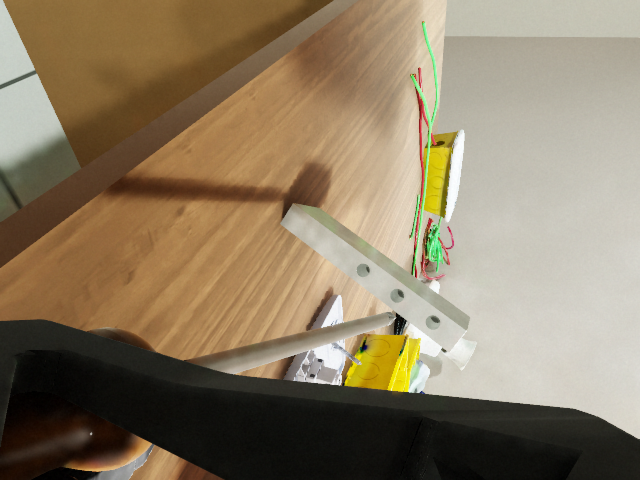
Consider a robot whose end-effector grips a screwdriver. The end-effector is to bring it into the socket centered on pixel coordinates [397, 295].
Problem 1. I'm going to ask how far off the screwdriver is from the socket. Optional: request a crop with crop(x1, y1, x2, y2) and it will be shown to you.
crop(340, 260, 440, 360)
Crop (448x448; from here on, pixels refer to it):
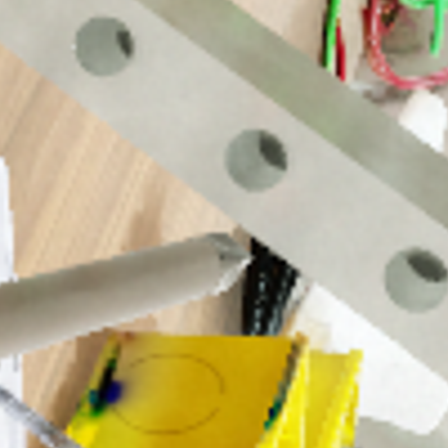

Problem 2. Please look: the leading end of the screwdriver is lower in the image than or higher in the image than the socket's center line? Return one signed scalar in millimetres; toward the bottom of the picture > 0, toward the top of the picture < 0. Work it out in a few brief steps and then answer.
Leading end at (243, 254), socket at (255, 160)
Gap along the axis ≈ 10.2 mm
Pushed straight in, it lands at (261, 240)
Its miss has a component of 79.6 px toward the bottom of the picture
Scale that way ≈ 9.09 px/mm
Offset = 79.6 / 9.09 = 8.8 mm
So: 8.8

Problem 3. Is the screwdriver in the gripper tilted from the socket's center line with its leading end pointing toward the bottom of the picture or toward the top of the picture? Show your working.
Leading end at (243, 254)
50 mm back along its center line: (50, 306)
If it were straight, that would be at (125, 347)
The difference has a component of 35.0 px toward the top of the picture
At about 12.02 px/mm, that's 35.0 / 12.02 = 2.9 mm
Its tail end leans asin(2.9 / 50) = 3° that way, so its leading end points toward the bottom of the picture
So: Down

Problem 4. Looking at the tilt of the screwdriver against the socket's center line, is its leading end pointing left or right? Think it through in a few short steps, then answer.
Leading end at (243, 254)
50 mm back along its center line: (50, 306)
If it were straight, that would be at (125, 347)
The difference has a component of 77.5 px left
At about 11.66 px/mm, that's 77.5 / 11.66 = 6.6 mm
Its tail end leans asin(6.6 / 50) = 8° that way, so its leading end points right
So: Right
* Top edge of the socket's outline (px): (255, 128)
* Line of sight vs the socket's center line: 13°
